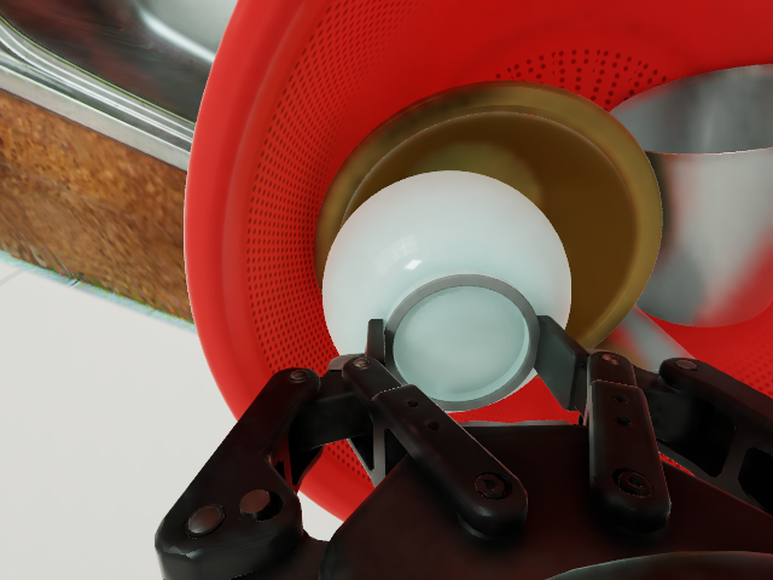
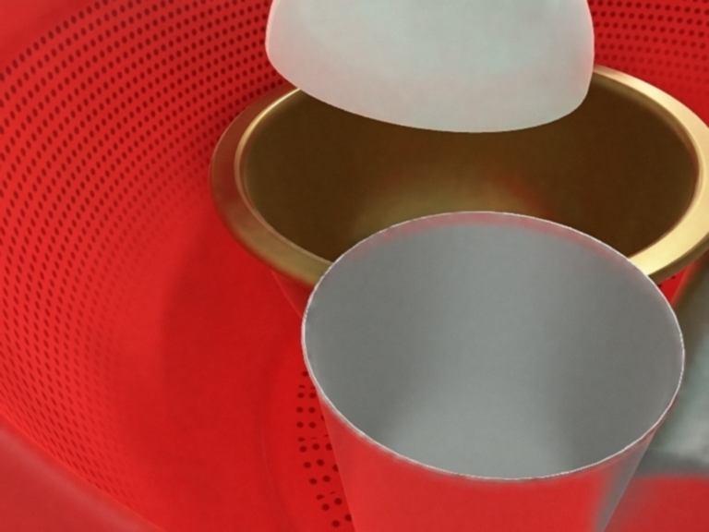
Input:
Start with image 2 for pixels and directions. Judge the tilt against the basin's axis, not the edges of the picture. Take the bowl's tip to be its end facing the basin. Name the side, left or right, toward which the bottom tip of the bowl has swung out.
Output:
left

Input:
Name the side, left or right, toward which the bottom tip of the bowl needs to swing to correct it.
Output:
right

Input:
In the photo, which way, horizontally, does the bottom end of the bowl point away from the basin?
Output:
Left

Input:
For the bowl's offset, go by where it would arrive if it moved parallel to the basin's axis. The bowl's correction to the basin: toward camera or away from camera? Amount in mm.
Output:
Toward camera, 19.9 mm.

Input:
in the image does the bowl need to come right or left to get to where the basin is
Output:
right

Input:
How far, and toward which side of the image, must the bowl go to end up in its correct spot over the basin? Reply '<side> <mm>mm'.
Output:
right 14.2mm

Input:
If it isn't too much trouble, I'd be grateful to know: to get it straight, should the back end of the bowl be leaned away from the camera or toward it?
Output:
Toward

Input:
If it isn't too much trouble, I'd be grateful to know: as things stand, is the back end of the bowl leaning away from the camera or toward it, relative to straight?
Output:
Away

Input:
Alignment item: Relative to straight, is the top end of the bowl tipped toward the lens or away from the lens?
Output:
The top end is tipped 2° away from the lens.
